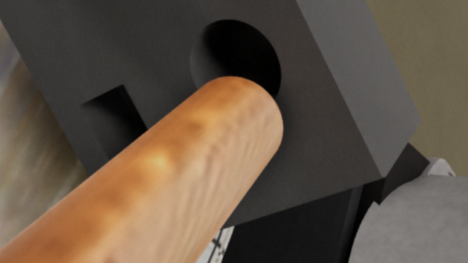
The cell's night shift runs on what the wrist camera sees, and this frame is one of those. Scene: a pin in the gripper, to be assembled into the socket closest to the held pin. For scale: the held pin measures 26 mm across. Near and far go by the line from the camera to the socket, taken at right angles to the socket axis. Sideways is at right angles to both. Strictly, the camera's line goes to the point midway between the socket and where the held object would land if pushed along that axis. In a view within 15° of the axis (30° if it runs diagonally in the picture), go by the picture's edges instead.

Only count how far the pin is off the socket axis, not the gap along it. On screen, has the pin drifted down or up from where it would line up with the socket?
Down
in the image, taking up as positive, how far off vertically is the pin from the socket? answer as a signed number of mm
-11.8 mm
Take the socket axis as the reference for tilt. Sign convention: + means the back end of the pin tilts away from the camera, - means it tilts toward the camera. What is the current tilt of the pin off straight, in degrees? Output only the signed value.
-7.8
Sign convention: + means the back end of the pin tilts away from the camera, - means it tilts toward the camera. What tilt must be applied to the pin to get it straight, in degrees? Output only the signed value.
+7.8
